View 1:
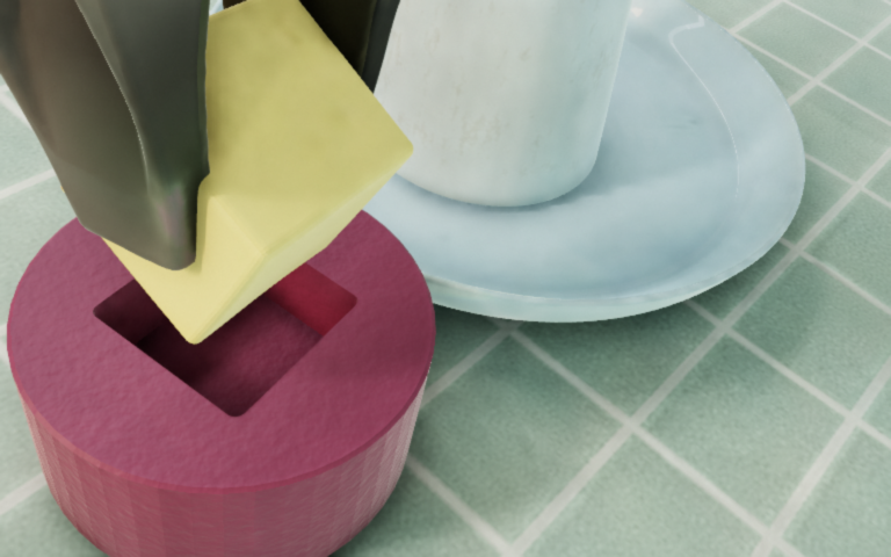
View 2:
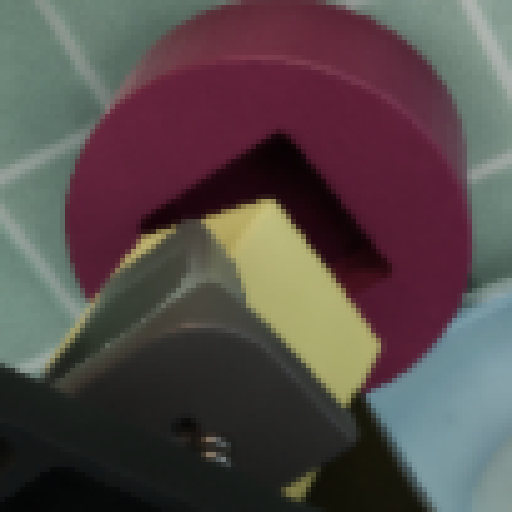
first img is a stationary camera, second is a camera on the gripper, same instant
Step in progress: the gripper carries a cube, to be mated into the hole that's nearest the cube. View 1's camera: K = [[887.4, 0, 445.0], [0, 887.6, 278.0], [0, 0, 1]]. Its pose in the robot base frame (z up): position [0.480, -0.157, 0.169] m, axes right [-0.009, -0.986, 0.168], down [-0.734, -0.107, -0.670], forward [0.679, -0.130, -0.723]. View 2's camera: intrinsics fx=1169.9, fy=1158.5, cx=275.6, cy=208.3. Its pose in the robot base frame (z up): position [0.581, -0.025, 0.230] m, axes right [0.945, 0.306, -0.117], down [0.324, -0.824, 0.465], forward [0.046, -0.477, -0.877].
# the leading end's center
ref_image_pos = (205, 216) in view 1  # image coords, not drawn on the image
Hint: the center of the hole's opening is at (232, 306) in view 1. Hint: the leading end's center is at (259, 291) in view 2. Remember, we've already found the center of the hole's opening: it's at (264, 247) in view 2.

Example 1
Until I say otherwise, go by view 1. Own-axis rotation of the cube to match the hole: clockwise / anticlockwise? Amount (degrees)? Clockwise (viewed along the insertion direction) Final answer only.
anticlockwise, 3°
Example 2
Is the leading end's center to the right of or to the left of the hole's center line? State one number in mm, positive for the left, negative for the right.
4.4
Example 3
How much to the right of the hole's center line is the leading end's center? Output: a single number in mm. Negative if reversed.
-4.4
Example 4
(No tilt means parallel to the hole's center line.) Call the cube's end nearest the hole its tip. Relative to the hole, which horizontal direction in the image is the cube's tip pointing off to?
Left
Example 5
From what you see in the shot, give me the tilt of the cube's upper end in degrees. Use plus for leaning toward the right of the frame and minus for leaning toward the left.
17°
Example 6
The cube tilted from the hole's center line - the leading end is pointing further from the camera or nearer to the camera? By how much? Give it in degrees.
further, 18°
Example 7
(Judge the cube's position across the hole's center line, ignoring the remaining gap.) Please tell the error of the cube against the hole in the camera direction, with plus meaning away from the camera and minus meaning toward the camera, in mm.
+1.3 mm
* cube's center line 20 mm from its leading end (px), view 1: (242, 159)
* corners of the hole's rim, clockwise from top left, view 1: (87, 310), (229, 212), (366, 301), (235, 420)
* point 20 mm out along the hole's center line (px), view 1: (232, 232)
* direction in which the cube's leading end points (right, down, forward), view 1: [-0.49, 0.39, 0.78]
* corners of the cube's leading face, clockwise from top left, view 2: (138, 237), (273, 197), (387, 349), (247, 371)
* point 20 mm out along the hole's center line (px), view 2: (250, 303)
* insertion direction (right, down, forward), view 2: [0.12, -0.47, 0.88]
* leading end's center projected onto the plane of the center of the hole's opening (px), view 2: (274, 229)
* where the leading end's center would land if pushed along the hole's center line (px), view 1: (208, 301)
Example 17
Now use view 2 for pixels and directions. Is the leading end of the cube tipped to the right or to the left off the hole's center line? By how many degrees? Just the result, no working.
right, 16°
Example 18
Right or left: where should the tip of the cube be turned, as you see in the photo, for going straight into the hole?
left
